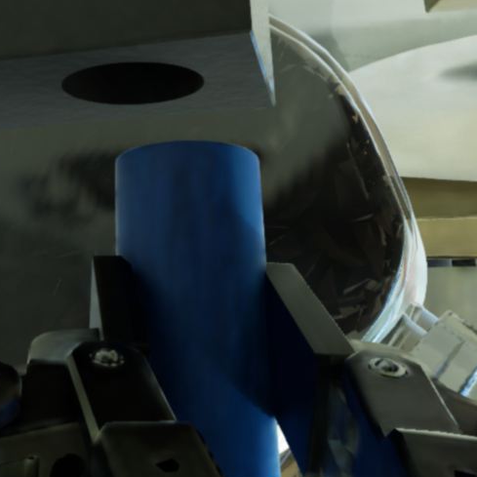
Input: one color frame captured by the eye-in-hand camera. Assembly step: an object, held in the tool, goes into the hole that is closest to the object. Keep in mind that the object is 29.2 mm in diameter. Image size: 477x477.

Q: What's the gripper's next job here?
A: Swing the object's tail end 4 degrees away from the camera, pivoting on its leading end. Shift the object 11 mm left and 3 mm away from the camera. Then guide it straight in.
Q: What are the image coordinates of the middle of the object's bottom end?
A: (186, 160)
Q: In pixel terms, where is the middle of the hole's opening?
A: (132, 85)
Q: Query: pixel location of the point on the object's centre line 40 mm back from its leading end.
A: (193, 364)
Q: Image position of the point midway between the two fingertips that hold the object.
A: (187, 307)
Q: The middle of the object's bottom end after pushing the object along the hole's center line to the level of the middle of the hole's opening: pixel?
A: (182, 78)
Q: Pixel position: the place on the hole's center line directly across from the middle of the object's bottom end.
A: (134, 165)
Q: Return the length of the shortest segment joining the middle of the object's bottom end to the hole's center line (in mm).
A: 11 mm
